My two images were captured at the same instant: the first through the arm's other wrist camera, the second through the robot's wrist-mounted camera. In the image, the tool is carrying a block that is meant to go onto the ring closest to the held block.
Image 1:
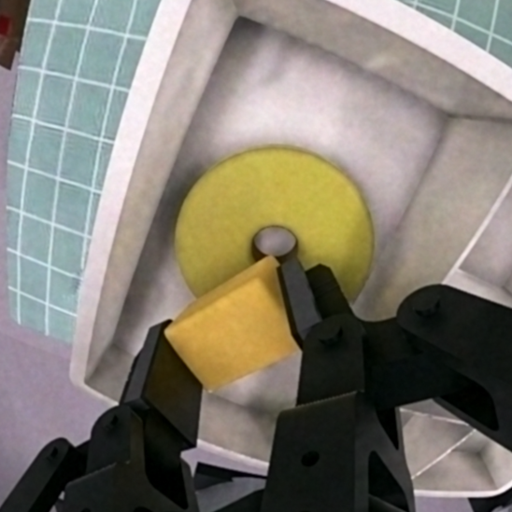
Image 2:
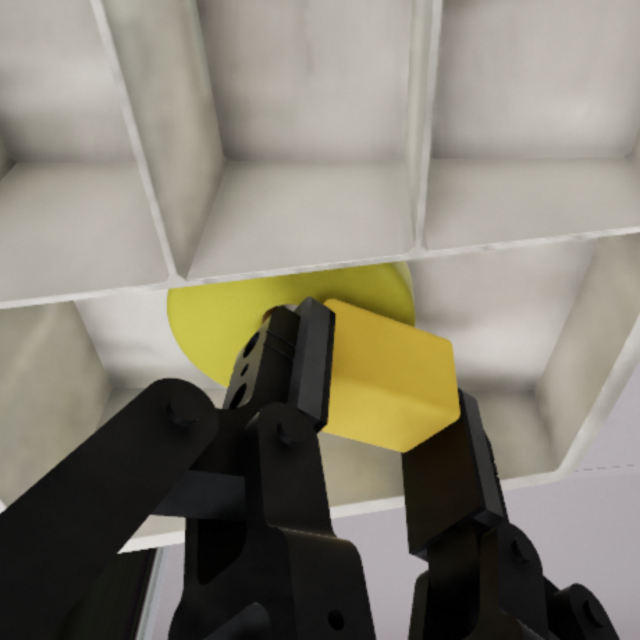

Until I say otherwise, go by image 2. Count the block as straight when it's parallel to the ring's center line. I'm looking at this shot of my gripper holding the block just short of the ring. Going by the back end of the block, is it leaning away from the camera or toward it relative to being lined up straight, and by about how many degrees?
Away from the camera, 10°
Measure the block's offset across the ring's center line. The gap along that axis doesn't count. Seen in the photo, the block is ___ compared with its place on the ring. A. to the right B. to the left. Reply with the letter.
A
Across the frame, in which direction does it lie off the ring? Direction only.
right
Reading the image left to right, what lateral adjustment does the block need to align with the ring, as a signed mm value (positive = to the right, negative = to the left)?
-20.5 mm
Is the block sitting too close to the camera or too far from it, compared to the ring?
Too close
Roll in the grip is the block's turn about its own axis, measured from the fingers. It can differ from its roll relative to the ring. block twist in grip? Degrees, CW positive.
-7°
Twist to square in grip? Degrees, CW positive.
+7°
